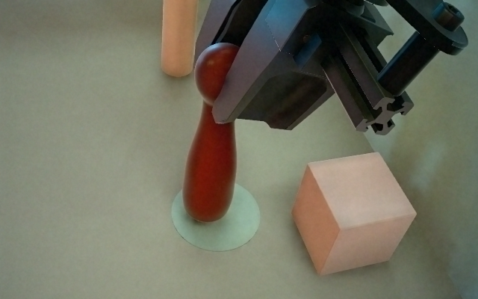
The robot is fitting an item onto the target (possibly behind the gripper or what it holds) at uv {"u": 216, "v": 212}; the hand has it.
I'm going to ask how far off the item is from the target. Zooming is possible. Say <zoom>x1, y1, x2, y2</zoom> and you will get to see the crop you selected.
<zoom>80, 89, 290, 299</zoom>
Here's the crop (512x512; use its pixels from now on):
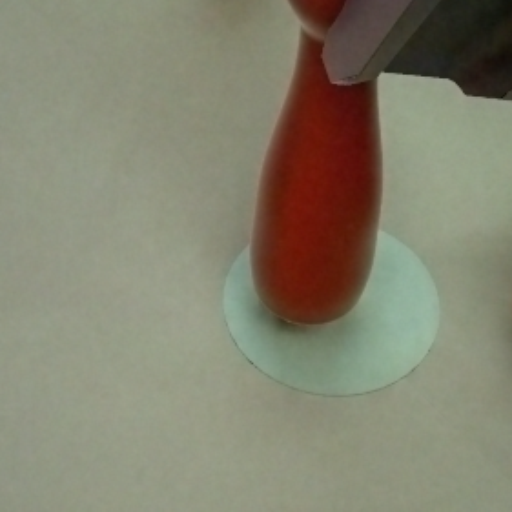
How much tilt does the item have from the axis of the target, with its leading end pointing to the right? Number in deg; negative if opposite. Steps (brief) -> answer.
Leading end at (307, 283)
30 mm back along its center line: (325, 148)
If it were straight, that would be at (326, 153)
The difference has a component of 1.1 px to the left
At about 7.21 px/mm, that's 1.1 / 7.21 = 0.2 mm
Its upper end leans asin(0.2 / 30) = 0° that way
So: 0
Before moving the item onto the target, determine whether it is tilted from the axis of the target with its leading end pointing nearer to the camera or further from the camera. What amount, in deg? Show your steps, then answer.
If it were straight, the item would be seen about 37° from end-on
It's seen about 39° from end-on
Its upper end leans 39 - 37 = 2° further from the camera, so its leading end points nearer to the camera
So: 2° nearer
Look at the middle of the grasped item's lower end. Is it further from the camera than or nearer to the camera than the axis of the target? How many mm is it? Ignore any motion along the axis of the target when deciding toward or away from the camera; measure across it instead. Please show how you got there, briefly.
Leading end at (307, 283), target at (332, 300)
Gap along the axis ≈ 3.1 mm
Pushed straight on, it lands at (306, 295)
Its miss has a component of 1.4 px further from the camera
Scale that way ≈ 5.18 px/mm
Offset = 1.4 / 5.18 = 0.3 mm
So: 0.3 mm further
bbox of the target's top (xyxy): [223, 217, 440, 394]
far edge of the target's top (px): (344, 217)
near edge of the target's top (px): (319, 393)
